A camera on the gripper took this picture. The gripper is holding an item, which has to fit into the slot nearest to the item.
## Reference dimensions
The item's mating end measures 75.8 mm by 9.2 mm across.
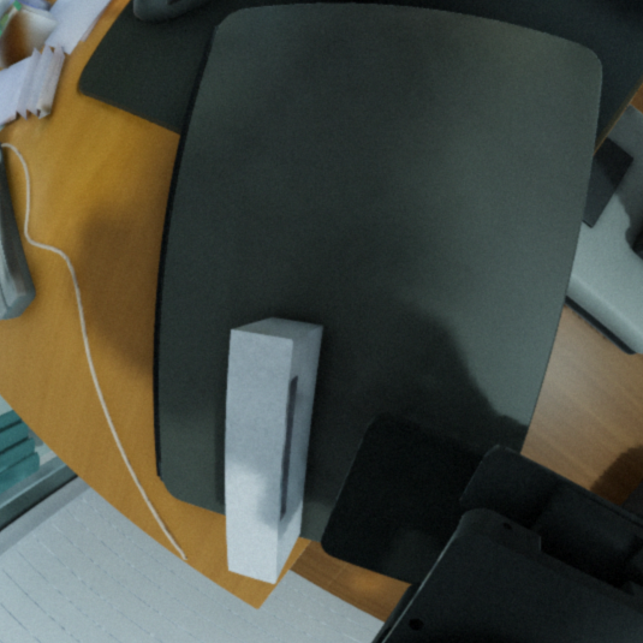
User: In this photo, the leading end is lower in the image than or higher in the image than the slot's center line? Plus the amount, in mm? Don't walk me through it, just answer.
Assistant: lower, 8 mm
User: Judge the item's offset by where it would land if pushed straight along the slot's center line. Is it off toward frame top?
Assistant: No
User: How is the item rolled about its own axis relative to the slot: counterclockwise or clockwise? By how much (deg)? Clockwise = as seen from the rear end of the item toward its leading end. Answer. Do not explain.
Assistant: 0°
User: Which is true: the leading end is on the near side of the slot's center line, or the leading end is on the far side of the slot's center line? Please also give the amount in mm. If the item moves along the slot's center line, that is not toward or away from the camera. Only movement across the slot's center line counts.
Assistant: Hard to tell from this view: probably between 18 mm to the near side and 8 mm to the near side. A closer look or another angle would help.
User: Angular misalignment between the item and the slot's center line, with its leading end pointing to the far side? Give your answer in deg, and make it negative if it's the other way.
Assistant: -8
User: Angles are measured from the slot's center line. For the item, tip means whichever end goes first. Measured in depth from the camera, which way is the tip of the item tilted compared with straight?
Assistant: Toward the camera
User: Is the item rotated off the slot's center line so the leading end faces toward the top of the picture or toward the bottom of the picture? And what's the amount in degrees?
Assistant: up, 10°
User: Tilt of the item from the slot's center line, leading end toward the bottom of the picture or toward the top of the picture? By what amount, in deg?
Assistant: up, 10°
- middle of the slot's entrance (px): x=287, y=453
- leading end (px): x=342, y=484
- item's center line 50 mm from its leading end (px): x=447, y=523
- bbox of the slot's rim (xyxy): [279, 374, 298, 522]
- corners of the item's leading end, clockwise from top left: x=372, y=413, x=370, y=421, x=317, y=545, x=321, y=534
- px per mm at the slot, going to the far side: 0.5
